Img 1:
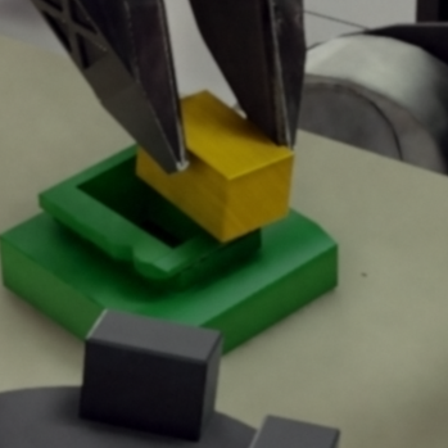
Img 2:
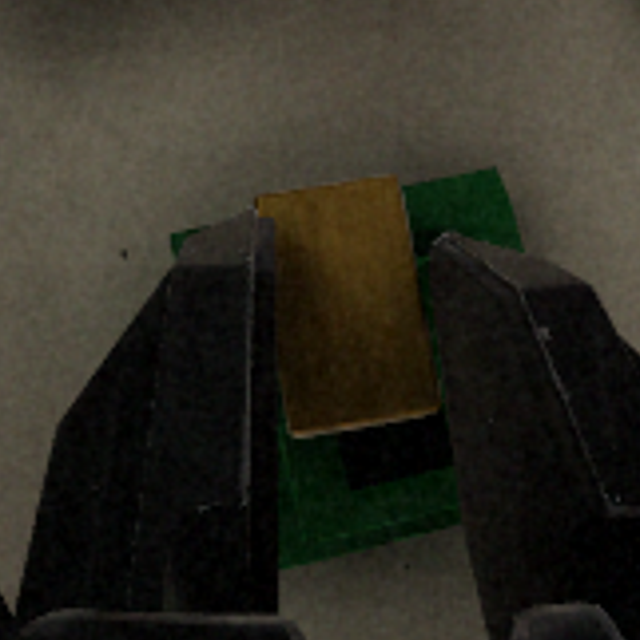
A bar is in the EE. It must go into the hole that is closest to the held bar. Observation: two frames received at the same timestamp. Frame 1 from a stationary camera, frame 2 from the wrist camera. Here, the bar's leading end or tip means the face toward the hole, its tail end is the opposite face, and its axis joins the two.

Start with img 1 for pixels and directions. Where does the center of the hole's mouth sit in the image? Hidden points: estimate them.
(158, 197)
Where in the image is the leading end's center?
(211, 196)
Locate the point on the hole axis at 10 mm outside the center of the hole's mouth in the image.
(156, 152)
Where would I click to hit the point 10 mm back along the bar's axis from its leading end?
(215, 150)
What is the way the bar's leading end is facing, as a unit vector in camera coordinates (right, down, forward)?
[-0.09, 0.82, 0.56]
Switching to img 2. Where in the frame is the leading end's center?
(338, 319)
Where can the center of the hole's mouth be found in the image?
(397, 377)
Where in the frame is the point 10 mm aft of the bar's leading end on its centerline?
(344, 306)
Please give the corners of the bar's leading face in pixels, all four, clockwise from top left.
(254, 224), (385, 204), (425, 416), (288, 439)
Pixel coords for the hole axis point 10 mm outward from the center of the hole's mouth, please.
(417, 373)
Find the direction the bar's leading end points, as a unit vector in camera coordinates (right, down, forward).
[-0.01, 0.32, 0.95]
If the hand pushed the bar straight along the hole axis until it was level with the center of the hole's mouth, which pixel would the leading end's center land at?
(336, 321)
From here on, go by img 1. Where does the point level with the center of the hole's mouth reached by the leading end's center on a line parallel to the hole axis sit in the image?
(211, 203)
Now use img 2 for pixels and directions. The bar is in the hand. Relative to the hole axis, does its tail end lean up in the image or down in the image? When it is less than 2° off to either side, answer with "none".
up
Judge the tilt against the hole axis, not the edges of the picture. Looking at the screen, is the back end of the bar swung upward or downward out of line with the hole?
upward
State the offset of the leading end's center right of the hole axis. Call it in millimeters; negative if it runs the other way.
-7.3
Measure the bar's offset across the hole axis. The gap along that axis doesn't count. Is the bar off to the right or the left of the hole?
It's off to the left.
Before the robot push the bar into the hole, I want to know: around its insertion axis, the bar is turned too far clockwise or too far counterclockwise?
Too far clockwise
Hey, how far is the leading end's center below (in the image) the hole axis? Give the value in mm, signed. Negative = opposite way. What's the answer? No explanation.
-6.8
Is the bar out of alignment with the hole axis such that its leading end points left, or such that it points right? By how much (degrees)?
right, 5°
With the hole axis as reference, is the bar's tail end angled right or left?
left
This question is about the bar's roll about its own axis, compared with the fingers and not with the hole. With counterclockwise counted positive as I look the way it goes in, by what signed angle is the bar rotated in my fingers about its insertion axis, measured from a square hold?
9°
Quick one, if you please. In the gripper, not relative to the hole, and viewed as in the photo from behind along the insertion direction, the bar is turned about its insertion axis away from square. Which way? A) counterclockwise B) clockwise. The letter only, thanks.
A
